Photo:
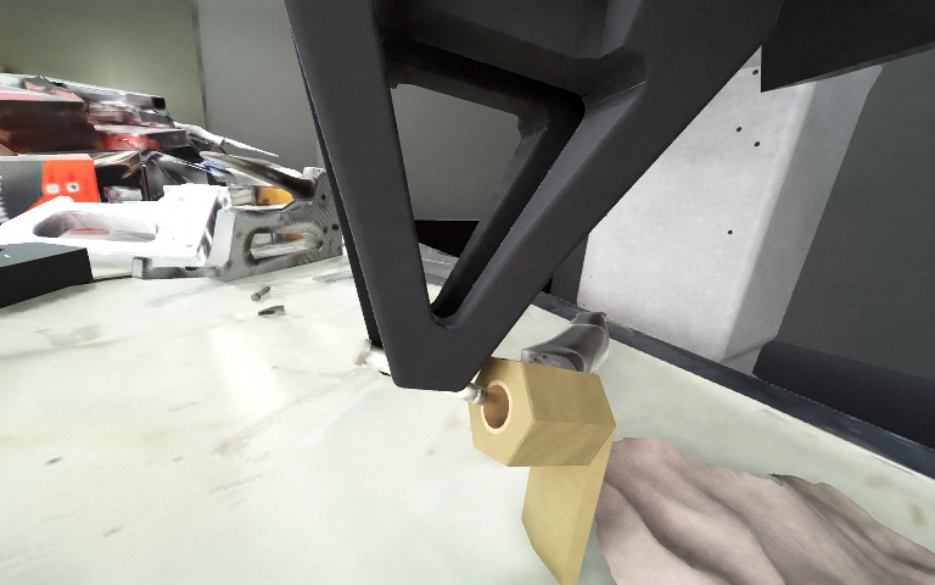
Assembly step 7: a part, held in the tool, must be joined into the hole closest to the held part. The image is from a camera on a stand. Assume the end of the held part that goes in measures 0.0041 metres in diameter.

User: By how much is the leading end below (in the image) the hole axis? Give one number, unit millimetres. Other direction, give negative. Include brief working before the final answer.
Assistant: Leading end at (483, 397), hole at (495, 406)
Gap along the axis ≈ 0.8 mm
Pushed straight in, it lands at (486, 397)
Its miss has a component of 7.5 px toward the top of the picture
Scale that way ≈ 4.8 px/mm
Offset = 7.5 / 4.8 = 1.6 mm
=> -1.6

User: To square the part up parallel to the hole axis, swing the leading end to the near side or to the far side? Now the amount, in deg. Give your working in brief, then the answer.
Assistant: If it were straight, the part would be seen about 54° from end-on
It's seen about 64° from end-on
Its rear end leans 64 - 54 = 10° to the far side, so its leading end points to the near side
=> 10 degrees to the far side

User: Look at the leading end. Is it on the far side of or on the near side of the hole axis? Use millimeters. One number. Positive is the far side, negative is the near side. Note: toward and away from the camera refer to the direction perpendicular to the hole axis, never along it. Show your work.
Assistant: Leading end at (483, 397), hole at (495, 406)
Gap along the axis ≈ 0.8 mm
Pushed straight in, it lands at (486, 397)
Its miss has a component of 9.4 px to the far side
Scale that way ≈ 2.76 px/mm
Offset = 9.4 / 2.76 = 3.4 mm
=> 3.4

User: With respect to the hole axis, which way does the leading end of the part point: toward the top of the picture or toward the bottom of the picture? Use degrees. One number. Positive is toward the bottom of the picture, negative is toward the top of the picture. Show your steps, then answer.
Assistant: Leading end at (483, 397)
20 mm back along its center line: (400, 366)
If it were straight, that would be at (399, 389)
The difference has a component of 23.1 px toward the top of the picture
At about 5.2 px/mm, that's 23.1 / 5.2 = 4.4 mm
Its rear end leans asin(4.4 / 20) = 13° that way, so its leading end points toward the bottom of the picture
=> 13

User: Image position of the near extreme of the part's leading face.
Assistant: (488, 397)

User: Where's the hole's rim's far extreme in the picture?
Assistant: (483, 404)

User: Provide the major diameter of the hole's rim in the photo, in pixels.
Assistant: 44

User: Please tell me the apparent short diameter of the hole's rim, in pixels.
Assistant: 26

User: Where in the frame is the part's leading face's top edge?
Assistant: (486, 388)

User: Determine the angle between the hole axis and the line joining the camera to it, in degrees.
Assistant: 52

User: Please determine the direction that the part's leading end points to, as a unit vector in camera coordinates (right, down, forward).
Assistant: [0.87, 0.41, 0.30]

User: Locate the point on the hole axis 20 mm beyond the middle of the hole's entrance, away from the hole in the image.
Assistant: (409, 398)
